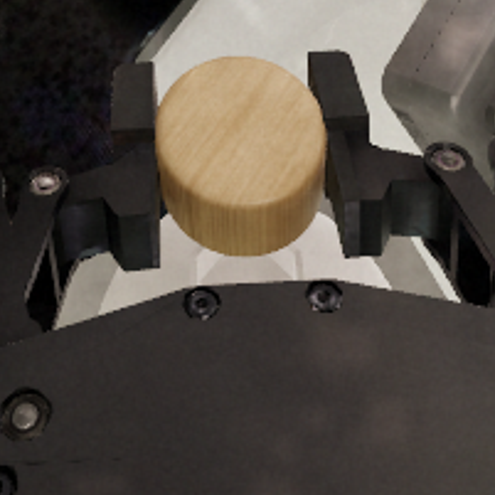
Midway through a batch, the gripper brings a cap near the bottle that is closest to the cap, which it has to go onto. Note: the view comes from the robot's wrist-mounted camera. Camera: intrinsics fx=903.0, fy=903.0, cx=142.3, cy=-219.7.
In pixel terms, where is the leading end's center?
(240, 176)
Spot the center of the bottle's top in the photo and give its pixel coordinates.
(246, 277)
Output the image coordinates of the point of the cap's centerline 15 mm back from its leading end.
(239, 129)
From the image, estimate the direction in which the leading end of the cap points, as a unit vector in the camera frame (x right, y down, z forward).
[0.08, 0.80, 0.59]
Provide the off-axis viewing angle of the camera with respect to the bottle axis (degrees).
19 deg
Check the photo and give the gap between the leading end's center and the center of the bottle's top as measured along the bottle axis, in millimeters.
30 mm
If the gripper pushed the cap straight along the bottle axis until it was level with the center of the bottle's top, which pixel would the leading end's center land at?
(244, 241)
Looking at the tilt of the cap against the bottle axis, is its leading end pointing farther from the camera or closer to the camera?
closer
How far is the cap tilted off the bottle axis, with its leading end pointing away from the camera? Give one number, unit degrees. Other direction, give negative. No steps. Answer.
-6
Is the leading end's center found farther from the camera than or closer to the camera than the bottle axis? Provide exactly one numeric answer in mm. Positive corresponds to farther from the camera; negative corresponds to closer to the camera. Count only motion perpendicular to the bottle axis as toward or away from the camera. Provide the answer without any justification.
+7
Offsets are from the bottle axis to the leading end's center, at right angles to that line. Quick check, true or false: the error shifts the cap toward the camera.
False
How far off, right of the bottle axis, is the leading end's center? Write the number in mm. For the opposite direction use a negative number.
0
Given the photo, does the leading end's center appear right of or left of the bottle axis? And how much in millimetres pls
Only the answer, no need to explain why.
0 mm
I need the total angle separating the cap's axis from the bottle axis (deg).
6 deg
